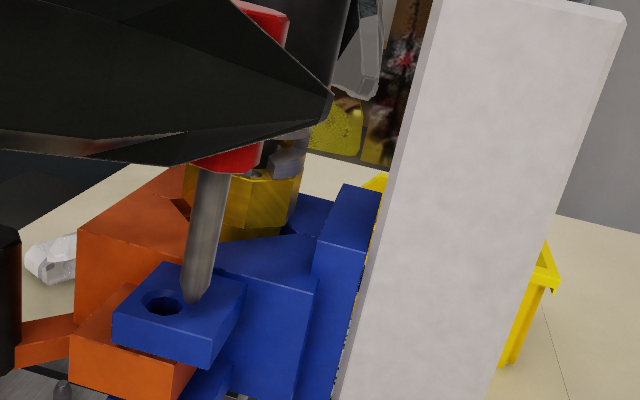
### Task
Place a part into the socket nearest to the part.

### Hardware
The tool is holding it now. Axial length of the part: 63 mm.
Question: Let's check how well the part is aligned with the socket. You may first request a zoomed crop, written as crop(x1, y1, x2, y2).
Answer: crop(120, 190, 310, 380)
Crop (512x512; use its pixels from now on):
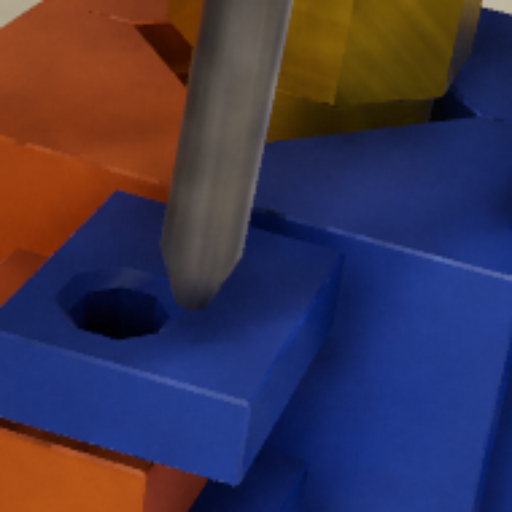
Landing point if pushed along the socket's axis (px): [189, 316]
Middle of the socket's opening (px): [121, 301]
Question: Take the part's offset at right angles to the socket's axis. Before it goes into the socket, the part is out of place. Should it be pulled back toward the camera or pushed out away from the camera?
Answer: Pushed out
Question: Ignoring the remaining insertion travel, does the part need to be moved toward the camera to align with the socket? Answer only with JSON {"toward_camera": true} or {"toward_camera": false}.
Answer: {"toward_camera": false}
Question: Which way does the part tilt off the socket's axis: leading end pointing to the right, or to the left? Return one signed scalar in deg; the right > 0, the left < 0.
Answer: -3
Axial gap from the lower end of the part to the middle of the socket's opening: 1.2 mm
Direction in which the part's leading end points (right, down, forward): [-0.24, 0.91, 0.35]
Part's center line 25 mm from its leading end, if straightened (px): [228, 20]
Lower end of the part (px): [191, 303]
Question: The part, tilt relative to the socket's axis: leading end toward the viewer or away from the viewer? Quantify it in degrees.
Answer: Toward, 1°
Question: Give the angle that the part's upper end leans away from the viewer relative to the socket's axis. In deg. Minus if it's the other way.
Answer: 1
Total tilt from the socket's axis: 3°
